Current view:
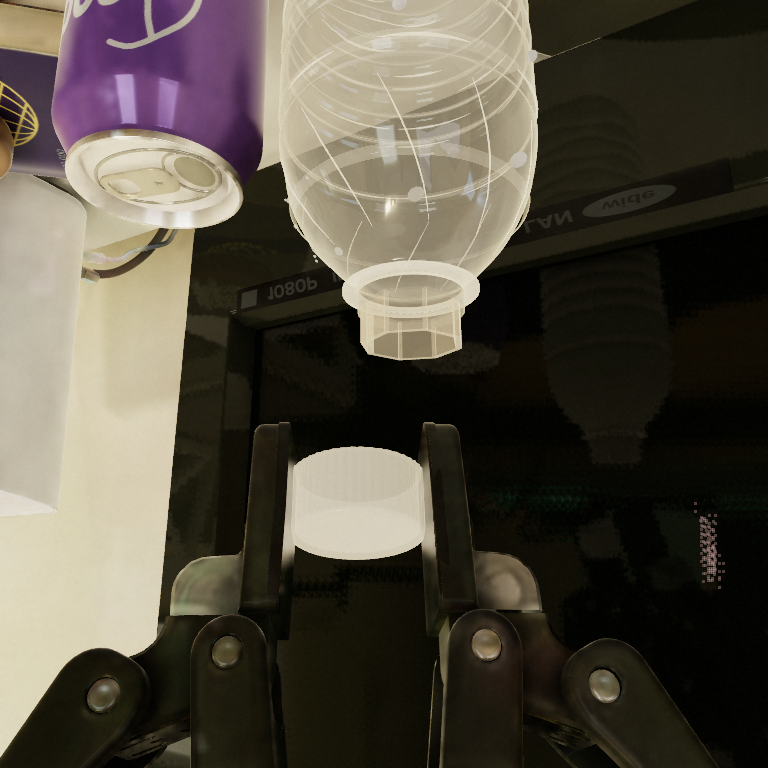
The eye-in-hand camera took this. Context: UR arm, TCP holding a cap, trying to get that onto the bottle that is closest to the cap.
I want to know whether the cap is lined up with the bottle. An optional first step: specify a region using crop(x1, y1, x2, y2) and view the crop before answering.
crop(210, 230, 570, 590)
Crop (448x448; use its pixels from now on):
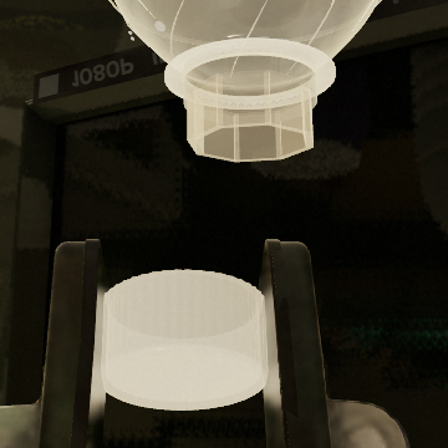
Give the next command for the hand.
Swing the cap's tail end 20° away from the viewer, pivoting on its leading end. Move the cap 13 mm to the right. Then slide it straight on.
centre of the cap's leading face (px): (183, 308)
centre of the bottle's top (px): (251, 143)
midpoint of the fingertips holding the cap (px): (182, 268)
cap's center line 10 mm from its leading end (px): (183, 363)
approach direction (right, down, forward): [-0.01, -0.97, 0.25]
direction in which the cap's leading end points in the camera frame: [-0.02, -0.83, 0.56]
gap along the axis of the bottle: 30 mm
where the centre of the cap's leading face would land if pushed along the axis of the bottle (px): (183, 143)
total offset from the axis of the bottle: 13 mm
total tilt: 20°
